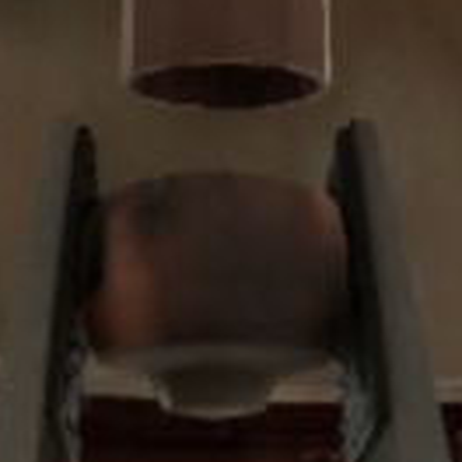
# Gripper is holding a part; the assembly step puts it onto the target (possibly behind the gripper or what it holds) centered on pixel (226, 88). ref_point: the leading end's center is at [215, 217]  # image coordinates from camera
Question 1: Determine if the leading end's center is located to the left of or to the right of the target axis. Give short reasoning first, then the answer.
Leading end at [215, 217], target at [226, 88]
Gap along the axis ≈ 21.4 mm
Pushed straight on, it lands at [216, 85]
Its miss has a component of 9.6 px to the left
Scale that way ≈ 6.13 px/mm
Offset = 9.6 / 6.13 = 1.6 mm
Answer: Left
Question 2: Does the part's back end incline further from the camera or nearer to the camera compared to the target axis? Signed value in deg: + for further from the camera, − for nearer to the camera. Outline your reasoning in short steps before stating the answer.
If it were straight, the part would be seen about 85° from end-on
It's seen about 71° from end-on
Its back end leans 85 - 71 = 14° nearer to the camera, so its leading end points further from the camera
Answer: -14
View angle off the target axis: 76 degrees
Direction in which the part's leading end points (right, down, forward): [0.02, -0.90, 0.43]
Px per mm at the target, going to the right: 6.1
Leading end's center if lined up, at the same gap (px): [225, 218]
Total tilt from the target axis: 14 degrees
